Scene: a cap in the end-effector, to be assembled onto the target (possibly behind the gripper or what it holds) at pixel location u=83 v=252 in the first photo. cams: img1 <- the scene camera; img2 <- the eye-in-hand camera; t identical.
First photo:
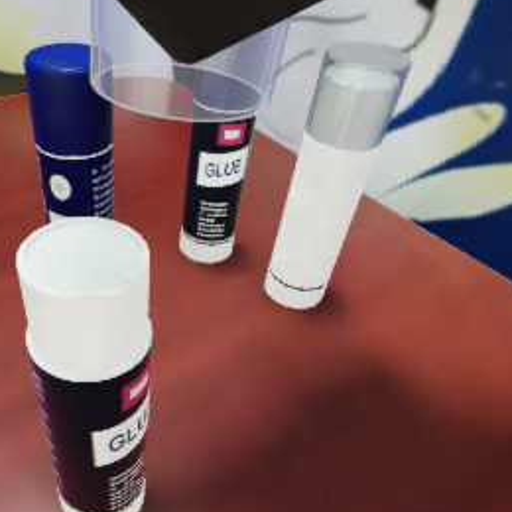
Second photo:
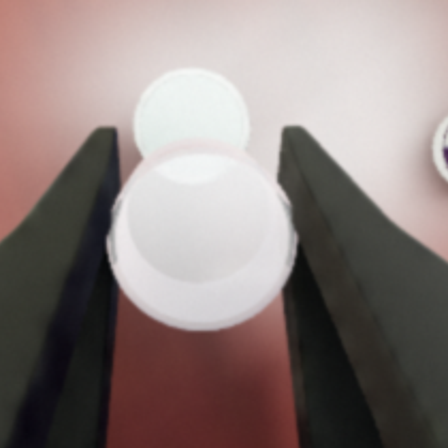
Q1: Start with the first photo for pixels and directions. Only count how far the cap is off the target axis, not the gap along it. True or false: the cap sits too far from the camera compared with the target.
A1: True

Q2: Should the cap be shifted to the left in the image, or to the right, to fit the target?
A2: It should be shifted to the left.

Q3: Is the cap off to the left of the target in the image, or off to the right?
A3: It's off to the right.

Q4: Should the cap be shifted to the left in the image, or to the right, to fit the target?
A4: It should be shifted to the left.

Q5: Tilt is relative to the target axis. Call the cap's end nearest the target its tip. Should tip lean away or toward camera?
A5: away

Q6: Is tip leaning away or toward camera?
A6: toward

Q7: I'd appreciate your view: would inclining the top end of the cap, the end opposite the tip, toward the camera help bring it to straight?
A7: Yes

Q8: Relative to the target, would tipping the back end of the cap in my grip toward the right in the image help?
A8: No
